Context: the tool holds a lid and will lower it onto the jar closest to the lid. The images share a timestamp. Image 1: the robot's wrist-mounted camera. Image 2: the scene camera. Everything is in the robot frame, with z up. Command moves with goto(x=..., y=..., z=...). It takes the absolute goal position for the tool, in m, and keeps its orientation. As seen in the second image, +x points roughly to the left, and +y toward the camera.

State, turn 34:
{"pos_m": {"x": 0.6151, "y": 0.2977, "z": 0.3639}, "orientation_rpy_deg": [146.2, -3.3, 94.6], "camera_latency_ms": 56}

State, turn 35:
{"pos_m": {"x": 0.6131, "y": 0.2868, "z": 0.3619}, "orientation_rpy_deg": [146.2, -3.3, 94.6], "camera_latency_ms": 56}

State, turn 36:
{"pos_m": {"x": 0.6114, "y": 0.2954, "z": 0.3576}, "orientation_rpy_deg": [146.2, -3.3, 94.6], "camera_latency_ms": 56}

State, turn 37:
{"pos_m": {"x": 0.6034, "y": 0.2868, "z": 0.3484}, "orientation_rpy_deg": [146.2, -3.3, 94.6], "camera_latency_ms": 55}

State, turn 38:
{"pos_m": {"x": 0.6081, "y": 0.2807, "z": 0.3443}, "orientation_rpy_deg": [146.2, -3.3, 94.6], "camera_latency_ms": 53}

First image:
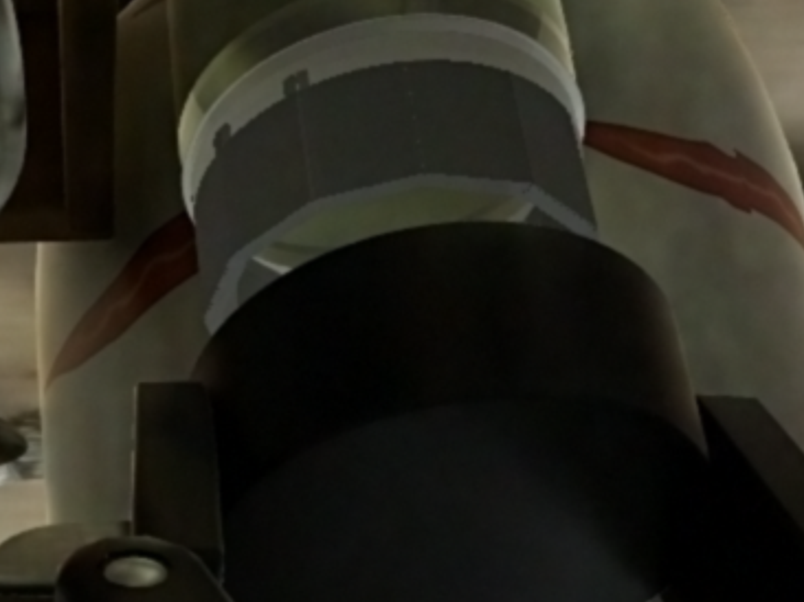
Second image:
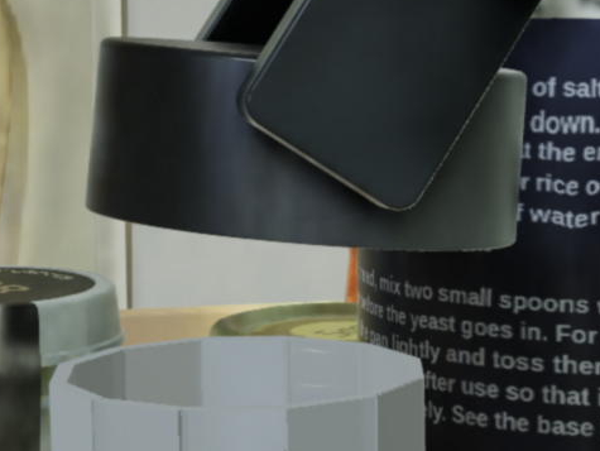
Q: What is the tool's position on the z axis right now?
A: 0.3443 m

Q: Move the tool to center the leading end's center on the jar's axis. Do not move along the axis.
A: goto(x=0.6158, y=0.2826, z=0.3443)

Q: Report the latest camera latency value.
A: 53 ms

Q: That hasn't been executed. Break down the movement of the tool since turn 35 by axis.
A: {"x": -0.0050, "y": -0.0061, "z": -0.0176}

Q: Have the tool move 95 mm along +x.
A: goto(x=0.7031, y=0.2807, z=0.3443)
